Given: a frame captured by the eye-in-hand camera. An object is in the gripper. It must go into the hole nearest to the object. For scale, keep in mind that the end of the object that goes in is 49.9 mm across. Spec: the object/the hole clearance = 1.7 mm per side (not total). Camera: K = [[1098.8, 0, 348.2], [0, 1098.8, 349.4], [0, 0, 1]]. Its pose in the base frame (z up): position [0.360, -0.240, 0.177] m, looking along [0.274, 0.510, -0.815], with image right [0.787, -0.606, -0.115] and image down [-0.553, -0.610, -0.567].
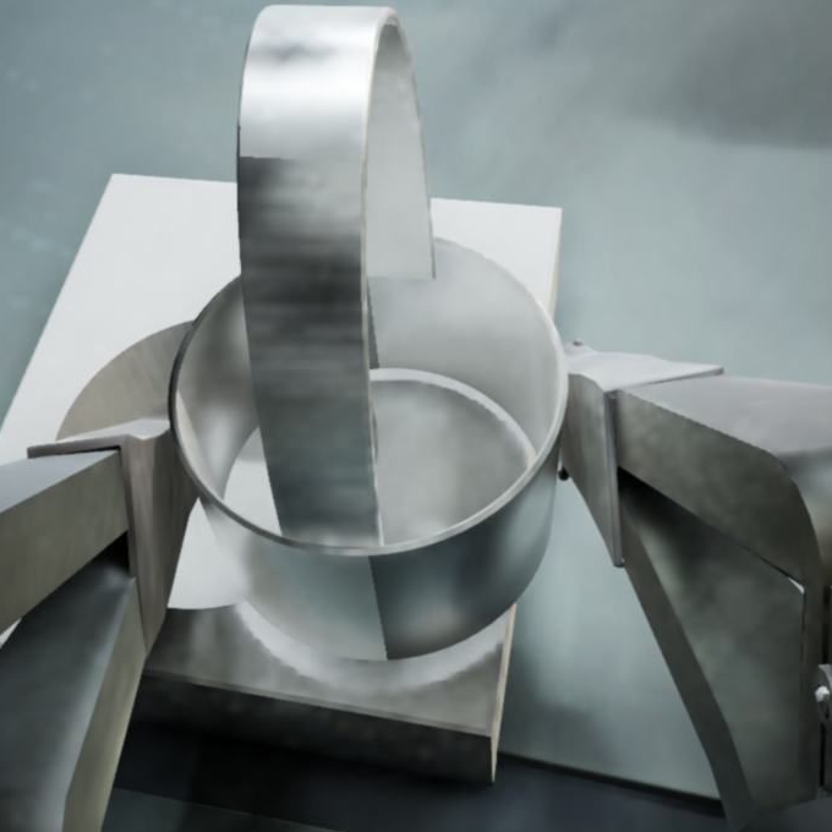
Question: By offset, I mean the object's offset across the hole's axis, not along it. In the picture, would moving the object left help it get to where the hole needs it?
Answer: Yes

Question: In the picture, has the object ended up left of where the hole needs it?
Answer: No

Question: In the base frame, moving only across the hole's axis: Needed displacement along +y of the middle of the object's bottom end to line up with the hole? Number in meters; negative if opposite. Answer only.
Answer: 0.0265

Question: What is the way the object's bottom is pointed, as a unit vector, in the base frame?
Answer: [-0.04, -0.03, -1.00]

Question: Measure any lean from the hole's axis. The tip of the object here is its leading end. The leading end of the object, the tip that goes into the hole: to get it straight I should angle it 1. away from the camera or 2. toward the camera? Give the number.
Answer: 1

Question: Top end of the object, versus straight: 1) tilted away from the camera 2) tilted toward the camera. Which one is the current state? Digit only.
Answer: 1

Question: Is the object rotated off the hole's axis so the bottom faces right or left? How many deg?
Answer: Left, 2°

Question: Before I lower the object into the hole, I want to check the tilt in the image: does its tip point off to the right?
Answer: No

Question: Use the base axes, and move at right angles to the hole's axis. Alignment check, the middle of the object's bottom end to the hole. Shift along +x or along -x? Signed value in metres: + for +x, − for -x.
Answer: -0.0144

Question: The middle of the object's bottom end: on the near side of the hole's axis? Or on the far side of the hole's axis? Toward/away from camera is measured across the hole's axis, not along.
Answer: Near side
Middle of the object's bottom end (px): (383,498)
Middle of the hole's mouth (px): (212,449)
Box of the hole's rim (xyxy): [48, 315, 377, 607]
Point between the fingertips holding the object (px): (373,413)
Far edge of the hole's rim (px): (177,324)
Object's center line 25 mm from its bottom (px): (368,403)
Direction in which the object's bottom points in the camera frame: [0.10, 0.61, 0.79]
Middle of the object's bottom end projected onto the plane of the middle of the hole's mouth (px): (385,509)
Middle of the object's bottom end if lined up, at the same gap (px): (207,438)
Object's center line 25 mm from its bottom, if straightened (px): (365,411)
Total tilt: 3°
